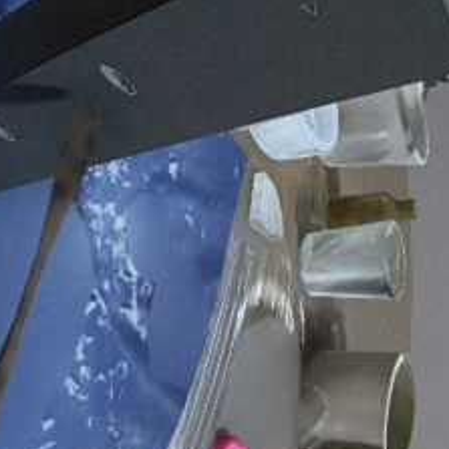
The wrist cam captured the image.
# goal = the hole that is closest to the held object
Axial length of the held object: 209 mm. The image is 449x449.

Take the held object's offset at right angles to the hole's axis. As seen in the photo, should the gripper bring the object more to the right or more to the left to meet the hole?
It should bring it more to the right.

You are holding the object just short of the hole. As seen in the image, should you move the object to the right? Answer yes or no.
Yes

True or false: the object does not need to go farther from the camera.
True

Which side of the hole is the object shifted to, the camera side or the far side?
The far side, 6.5 mm.
